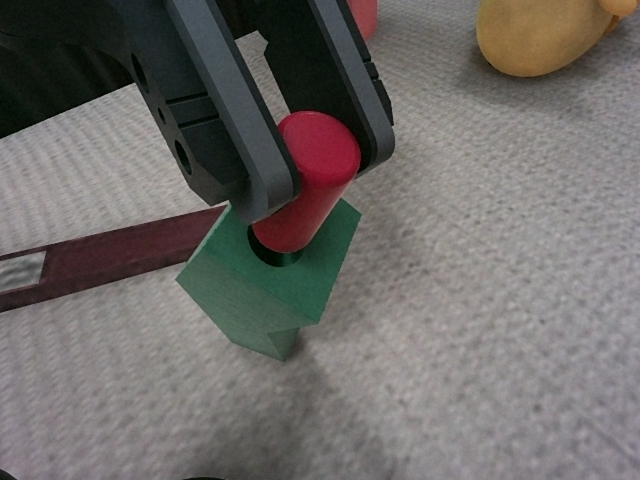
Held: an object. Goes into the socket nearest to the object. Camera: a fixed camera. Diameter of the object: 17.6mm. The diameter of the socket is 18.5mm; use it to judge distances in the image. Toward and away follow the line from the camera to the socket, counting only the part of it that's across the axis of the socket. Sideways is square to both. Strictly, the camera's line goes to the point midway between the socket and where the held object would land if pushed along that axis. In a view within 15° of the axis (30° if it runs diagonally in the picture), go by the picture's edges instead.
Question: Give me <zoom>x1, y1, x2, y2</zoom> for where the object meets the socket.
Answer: <zoom>210, 60, 490, 340</zoom>
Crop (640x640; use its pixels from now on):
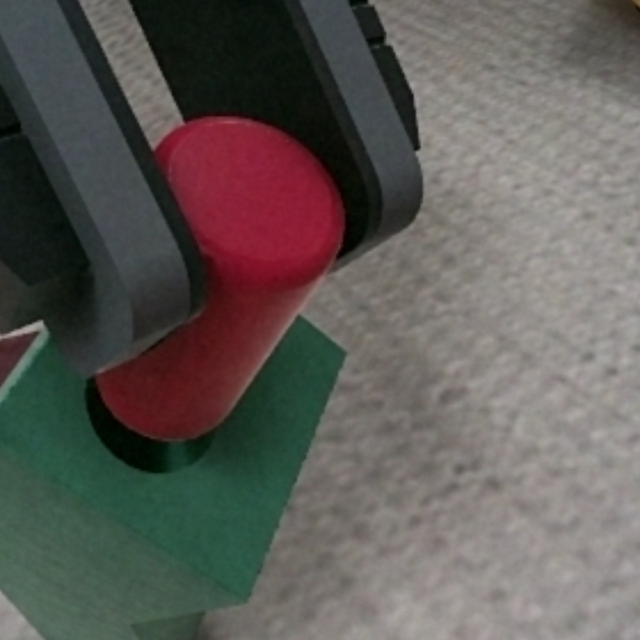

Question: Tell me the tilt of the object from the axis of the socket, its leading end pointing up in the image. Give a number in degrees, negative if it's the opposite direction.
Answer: -13

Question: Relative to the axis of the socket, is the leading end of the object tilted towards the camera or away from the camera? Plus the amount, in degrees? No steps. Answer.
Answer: Away, 7°

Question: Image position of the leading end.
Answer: (165, 378)

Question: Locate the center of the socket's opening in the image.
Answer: (154, 403)

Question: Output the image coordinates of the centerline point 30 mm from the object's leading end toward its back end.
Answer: (236, 224)

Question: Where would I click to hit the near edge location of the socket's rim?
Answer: (101, 442)

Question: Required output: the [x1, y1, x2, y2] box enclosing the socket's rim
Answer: [85, 335, 217, 473]

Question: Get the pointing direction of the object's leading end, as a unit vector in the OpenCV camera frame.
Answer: [-0.31, 0.41, 0.86]

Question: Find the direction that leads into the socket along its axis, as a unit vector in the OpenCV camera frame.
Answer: [-0.53, 0.30, 0.79]

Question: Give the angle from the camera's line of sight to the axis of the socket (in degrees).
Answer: 32°

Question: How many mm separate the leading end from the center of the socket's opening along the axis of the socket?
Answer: 5.2 mm

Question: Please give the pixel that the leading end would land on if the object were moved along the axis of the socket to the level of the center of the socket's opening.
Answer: (147, 391)

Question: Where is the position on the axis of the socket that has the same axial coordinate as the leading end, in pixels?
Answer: (172, 390)

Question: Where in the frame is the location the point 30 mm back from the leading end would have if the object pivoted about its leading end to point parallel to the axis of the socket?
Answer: (312, 267)
